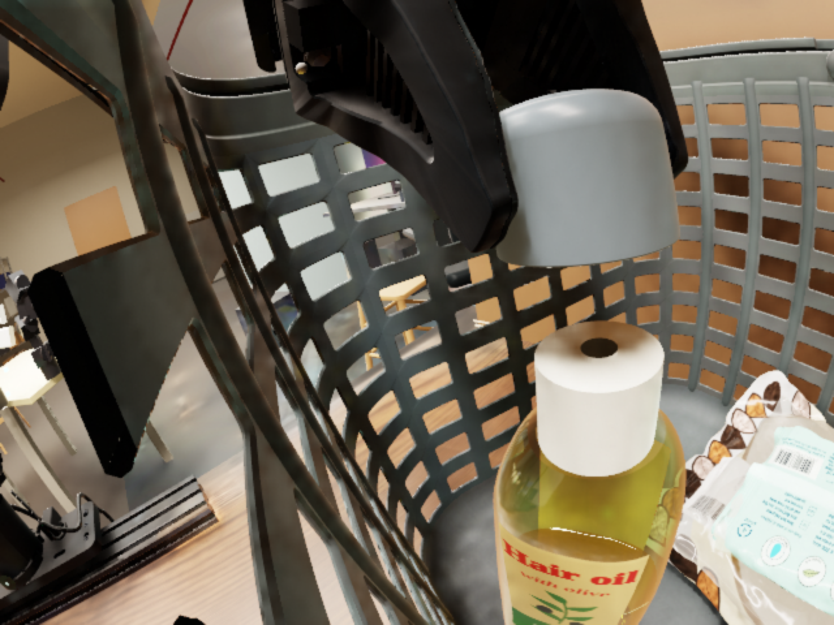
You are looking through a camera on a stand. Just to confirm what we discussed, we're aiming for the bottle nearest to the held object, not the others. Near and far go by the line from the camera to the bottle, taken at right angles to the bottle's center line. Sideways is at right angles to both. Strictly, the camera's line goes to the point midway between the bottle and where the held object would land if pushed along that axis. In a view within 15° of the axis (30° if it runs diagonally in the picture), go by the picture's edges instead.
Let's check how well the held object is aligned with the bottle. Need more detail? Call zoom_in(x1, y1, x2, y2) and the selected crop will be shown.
zoom_in(320, 0, 750, 430)
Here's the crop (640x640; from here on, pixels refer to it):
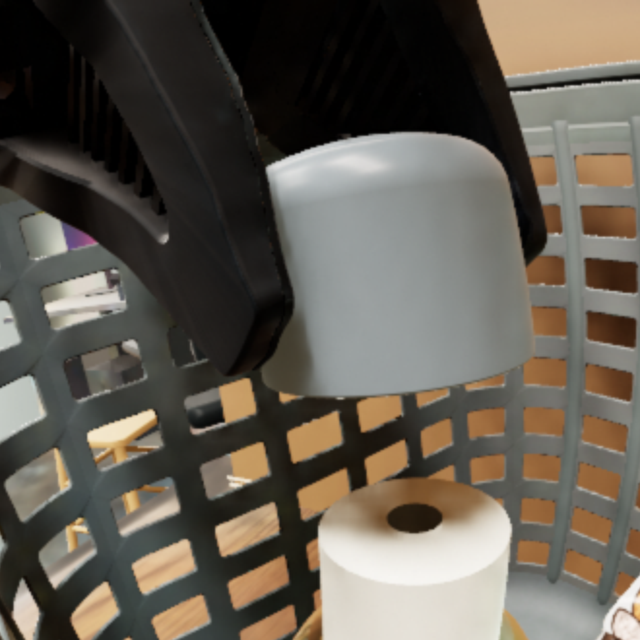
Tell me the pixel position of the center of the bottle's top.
(415, 517)
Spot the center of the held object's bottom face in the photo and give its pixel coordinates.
(398, 358)
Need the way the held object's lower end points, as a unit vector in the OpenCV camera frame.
[0.24, 0.92, 0.31]
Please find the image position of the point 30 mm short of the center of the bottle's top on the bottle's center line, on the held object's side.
(403, 297)
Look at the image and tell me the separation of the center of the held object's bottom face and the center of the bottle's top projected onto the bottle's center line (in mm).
23 mm
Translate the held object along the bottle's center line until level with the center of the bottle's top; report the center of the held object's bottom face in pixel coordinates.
(405, 521)
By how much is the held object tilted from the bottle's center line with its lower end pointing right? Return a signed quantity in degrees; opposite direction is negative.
3
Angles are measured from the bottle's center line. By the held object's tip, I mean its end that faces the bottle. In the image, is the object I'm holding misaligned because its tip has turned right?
Yes
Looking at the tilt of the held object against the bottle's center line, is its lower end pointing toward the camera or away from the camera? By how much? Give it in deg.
toward, 3 degrees
